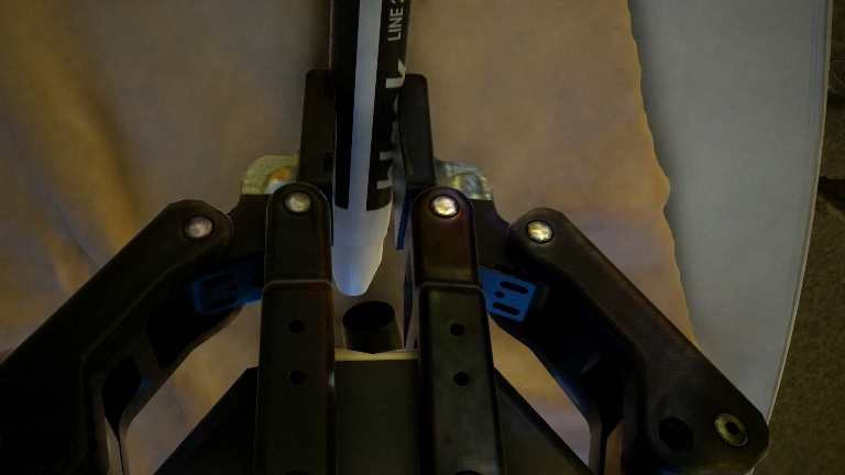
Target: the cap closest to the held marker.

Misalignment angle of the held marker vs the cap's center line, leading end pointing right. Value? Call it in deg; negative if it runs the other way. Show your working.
Leading end at (352, 287)
50 mm back along its center line: (364, 114)
If it were straight, that would be at (316, 113)
The difference has a component of 46.4 px right
At about 4.25 px/mm, that's 46.4 / 4.25 = 10.9 mm
Its tail end leans asin(10.9 / 50) = 13° that way, so its leading end points left
Answer: -13
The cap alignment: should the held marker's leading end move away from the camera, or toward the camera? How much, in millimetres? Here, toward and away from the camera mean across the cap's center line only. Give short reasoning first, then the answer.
Leading end at (352, 287), cap at (368, 316)
Gap along the axis ≈ 14.7 mm
Pushed straight in, it lands at (361, 329)
Its miss has a component of 11.5 px toward the camera
Scale that way ≈ 2.09 px/mm
Offset = 11.5 / 2.09 = 5.5 mm
Answer: Away, 5.5 mm
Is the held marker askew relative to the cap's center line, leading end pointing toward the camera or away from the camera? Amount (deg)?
Away, 3°
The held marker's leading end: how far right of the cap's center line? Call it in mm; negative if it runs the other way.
-2.8
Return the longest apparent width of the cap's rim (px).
51 px
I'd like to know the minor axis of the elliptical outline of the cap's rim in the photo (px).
30 px
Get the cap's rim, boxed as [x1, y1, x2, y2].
[343, 301, 393, 332]
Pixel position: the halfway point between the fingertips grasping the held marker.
(363, 100)
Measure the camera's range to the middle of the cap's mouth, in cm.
21.1 cm
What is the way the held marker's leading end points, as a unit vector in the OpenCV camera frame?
[-0.11, 0.85, 0.52]
